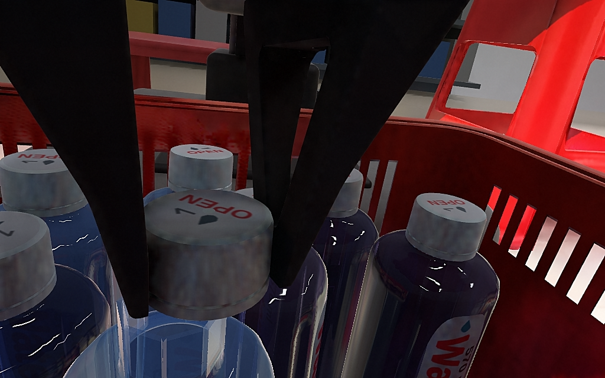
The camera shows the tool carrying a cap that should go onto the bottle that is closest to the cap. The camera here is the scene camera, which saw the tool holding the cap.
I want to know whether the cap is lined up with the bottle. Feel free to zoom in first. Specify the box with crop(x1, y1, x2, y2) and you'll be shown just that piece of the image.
crop(40, 68, 350, 378)
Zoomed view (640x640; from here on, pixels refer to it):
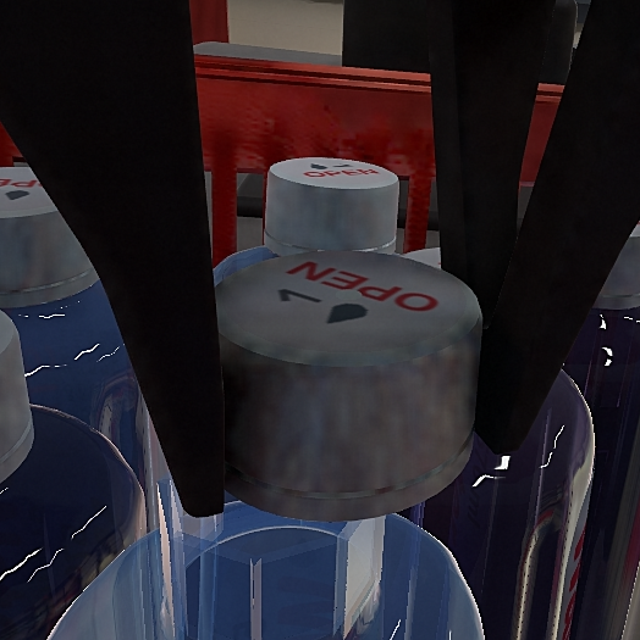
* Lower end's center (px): [344, 436]
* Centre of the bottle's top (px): [275, 482]
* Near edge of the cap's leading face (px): [347, 525]
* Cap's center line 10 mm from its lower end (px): [346, 366]
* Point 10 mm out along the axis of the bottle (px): [275, 413]
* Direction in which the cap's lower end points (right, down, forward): [-0.12, 0.93, 0.36]
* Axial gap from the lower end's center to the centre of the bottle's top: 0.5 cm
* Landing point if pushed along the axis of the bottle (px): [342, 467]
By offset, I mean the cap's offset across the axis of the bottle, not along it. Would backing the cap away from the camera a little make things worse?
Yes
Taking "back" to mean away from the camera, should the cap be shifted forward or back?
forward
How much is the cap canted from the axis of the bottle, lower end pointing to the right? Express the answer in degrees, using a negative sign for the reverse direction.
1
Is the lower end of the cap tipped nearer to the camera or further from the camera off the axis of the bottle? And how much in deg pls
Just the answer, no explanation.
1° nearer
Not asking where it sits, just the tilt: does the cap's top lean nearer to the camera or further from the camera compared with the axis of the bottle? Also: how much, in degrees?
1° further
